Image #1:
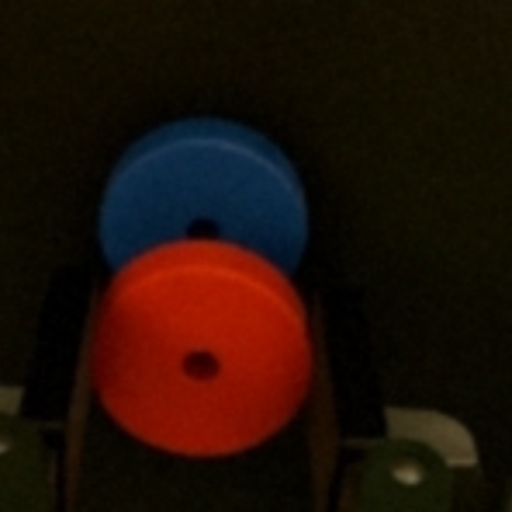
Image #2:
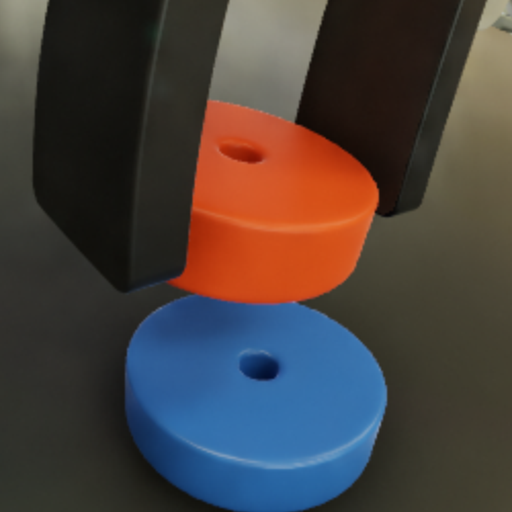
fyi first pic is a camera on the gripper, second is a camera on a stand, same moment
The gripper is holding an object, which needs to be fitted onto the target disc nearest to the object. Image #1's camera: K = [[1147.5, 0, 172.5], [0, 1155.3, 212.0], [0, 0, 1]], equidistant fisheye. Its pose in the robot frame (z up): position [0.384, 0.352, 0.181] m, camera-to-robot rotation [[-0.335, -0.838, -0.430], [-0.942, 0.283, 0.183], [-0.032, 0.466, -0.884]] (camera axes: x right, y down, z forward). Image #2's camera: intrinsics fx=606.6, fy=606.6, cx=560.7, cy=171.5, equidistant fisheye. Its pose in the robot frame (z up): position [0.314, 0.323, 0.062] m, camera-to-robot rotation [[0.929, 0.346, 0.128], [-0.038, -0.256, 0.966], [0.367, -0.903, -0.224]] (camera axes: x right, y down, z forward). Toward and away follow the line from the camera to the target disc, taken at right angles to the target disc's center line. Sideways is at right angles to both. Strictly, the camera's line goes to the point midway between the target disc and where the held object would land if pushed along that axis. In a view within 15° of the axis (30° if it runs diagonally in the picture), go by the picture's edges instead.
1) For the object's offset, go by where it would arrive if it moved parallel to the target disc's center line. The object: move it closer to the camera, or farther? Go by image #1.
Closer
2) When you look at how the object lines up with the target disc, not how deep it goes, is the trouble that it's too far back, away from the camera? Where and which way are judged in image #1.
Yes
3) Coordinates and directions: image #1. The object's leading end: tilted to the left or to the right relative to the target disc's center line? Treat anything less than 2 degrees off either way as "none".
none
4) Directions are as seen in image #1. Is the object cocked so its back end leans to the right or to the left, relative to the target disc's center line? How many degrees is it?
Right, 0.2 degrees
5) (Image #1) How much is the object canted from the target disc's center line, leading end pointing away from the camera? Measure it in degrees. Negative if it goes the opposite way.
1.6
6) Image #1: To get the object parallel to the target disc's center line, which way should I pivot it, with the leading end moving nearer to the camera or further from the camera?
Nearer
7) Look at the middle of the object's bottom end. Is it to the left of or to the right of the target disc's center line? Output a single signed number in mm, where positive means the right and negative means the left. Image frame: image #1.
0
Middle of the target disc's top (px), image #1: [203, 234]
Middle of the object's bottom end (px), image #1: [201, 334]
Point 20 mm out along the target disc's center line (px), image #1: [202, 297]
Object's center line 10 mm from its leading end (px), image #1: [201, 369]
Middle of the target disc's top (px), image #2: [259, 363]
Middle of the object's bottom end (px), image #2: [224, 223]
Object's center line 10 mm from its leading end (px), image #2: [240, 149]
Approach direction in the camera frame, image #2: [-0.37, 0.90, 0.22]
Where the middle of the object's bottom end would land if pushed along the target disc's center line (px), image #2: [208, 323]
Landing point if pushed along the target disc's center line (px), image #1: [202, 284]
